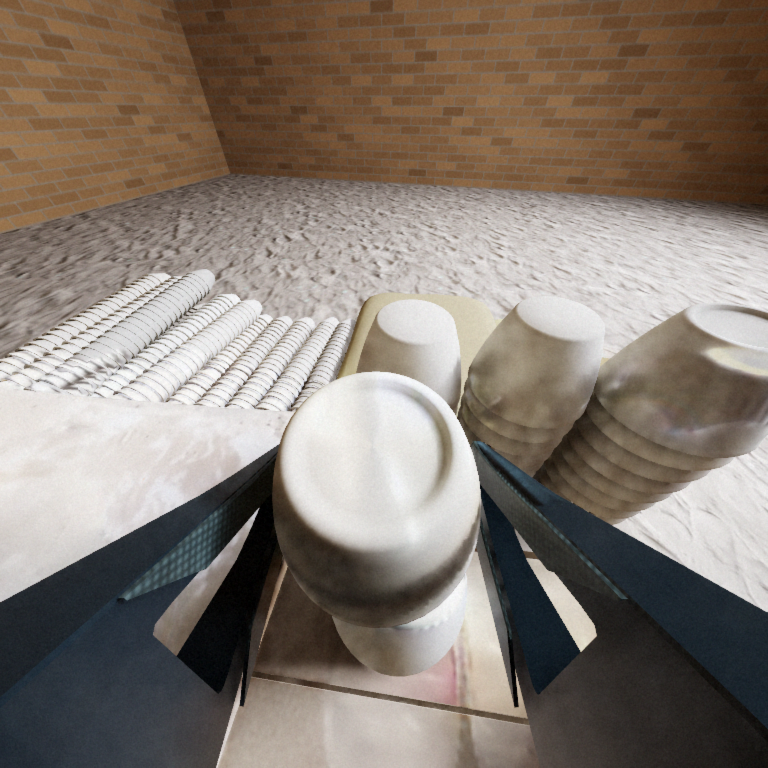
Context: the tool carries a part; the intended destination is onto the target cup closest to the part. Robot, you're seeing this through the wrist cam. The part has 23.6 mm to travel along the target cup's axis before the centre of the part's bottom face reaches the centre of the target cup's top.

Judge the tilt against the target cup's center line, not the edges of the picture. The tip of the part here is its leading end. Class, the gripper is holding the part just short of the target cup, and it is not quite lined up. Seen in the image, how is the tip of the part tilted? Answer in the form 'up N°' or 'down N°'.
up 6°

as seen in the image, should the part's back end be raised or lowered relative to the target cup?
it should be raised.

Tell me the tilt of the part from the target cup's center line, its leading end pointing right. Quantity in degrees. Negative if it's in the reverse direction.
1

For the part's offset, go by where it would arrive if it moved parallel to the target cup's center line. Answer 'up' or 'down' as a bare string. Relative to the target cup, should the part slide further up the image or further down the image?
down
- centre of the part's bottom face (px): (379, 498)
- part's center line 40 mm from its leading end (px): (373, 455)
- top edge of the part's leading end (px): (379, 415)
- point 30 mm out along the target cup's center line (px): (407, 533)
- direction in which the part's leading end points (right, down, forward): [0.02, 0.60, 0.80]
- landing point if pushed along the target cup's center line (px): (379, 519)
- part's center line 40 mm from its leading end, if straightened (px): (377, 438)
